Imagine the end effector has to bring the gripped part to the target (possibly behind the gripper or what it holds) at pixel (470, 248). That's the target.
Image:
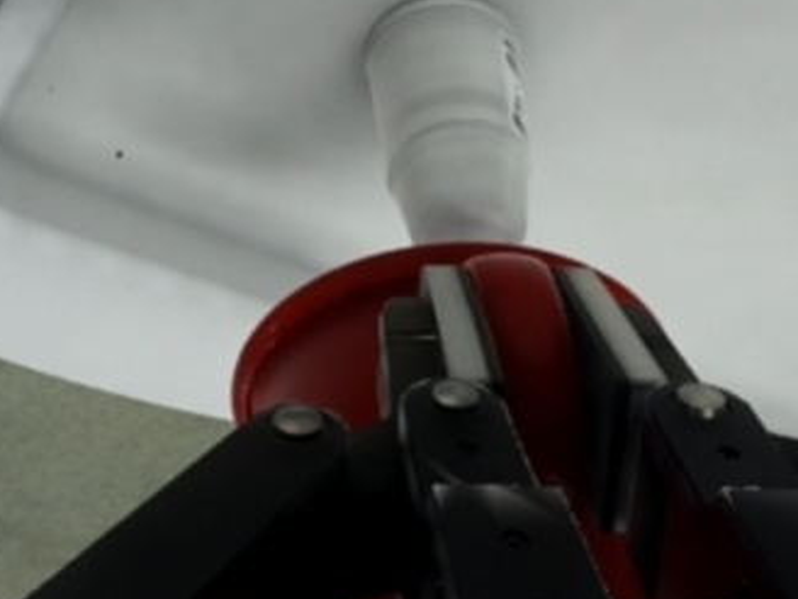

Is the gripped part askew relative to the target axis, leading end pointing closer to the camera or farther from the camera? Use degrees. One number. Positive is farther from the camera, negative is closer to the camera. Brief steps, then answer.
Leading end at (448, 389)
10 mm back along its center line: (453, 429)
If it were straight, that would be at (453, 433)
The difference has a component of 2.9 px closer to the camera
At about 2.47 px/mm, that's 2.9 / 2.47 = 1.2 mm
Its rear end leans asin(1.2 / 10) = 7° that way, so its leading end points farther from the camera
=> 7

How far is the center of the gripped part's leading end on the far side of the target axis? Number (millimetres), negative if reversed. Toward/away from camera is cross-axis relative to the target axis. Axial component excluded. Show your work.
Leading end at (448, 389), target at (470, 248)
Gap along the axis ≈ 41.1 mm
Pushed straight on, it lands at (430, 237)
Its miss has a component of 15.4 px closer to the camera
Scale that way ≈ 2.6 px/mm
Offset = 15.4 / 2.6 = 5.9 mm
=> -5.9
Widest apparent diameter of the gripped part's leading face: 436 px
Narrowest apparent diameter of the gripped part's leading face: 273 px
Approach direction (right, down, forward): [0.00, -0.69, 0.72]
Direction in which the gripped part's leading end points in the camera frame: [0.01, -0.60, 0.80]
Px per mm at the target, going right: 4.2
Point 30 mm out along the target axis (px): (487, 355)
